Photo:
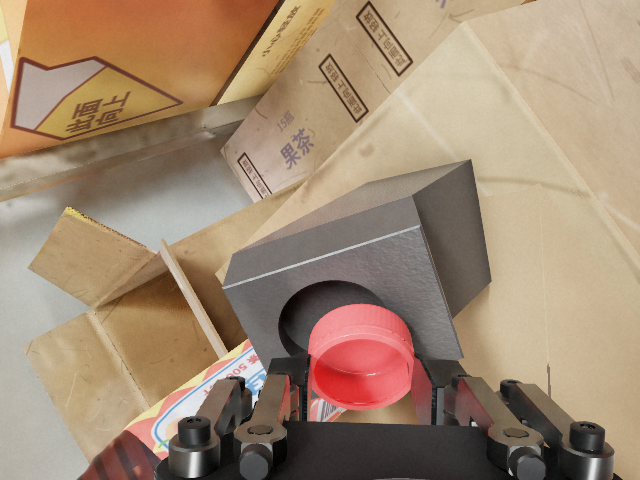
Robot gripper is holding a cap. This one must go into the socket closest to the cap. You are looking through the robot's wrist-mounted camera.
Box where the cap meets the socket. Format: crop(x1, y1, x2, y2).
crop(210, 170, 470, 430)
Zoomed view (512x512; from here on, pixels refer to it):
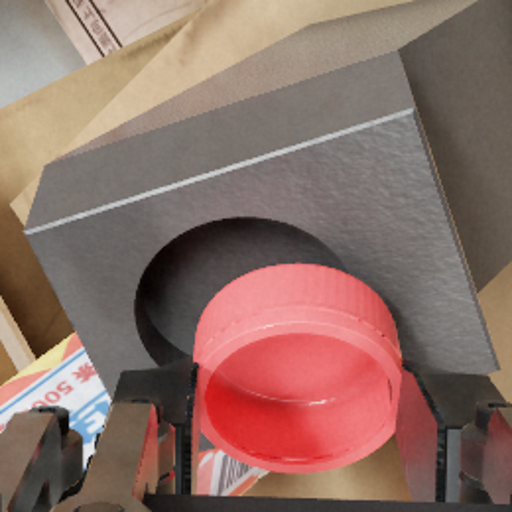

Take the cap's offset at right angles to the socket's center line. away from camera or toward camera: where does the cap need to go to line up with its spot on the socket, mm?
toward camera, 3 mm

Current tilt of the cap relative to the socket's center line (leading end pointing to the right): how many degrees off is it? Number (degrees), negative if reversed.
1

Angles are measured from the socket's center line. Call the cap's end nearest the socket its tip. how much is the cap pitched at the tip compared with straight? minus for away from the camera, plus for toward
+7°

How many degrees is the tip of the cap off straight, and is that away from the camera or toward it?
7°, toward the camera

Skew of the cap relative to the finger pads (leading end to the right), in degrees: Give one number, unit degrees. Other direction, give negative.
0
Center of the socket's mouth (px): (245, 313)
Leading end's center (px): (295, 334)
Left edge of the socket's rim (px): (134, 316)
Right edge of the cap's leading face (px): (393, 332)
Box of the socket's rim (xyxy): [134, 217, 356, 400]
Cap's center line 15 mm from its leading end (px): (298, 391)
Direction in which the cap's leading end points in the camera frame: [0.02, -0.56, 0.83]
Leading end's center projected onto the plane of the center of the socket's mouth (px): (294, 323)
